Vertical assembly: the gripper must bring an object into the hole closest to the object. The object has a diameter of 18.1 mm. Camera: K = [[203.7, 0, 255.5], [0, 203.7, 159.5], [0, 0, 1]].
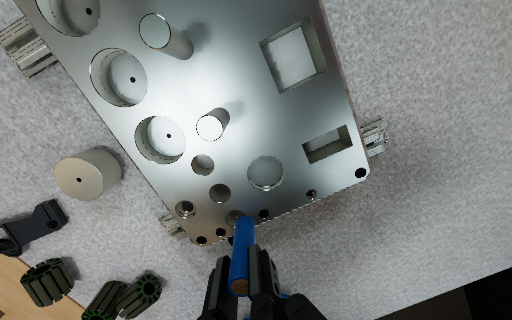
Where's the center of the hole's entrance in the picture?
(235, 218)

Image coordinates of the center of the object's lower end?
(245, 223)

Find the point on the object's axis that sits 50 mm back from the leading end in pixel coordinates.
(242, 269)

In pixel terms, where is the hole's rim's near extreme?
(236, 210)

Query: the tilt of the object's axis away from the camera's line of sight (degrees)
37°

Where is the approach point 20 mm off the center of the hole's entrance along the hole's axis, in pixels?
(234, 233)

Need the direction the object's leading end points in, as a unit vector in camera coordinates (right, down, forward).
[-0.01, -0.34, 0.94]

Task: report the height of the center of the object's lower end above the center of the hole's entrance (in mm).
2.1 mm

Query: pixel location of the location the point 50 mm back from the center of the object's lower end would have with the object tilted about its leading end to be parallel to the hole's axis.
(243, 269)

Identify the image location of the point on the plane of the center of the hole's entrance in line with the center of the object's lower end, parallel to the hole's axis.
(245, 222)

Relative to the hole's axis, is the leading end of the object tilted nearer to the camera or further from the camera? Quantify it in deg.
0°

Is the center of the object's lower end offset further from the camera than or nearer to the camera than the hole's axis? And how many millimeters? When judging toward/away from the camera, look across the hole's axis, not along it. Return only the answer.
Further, 3.3 mm

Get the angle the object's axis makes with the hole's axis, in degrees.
1°
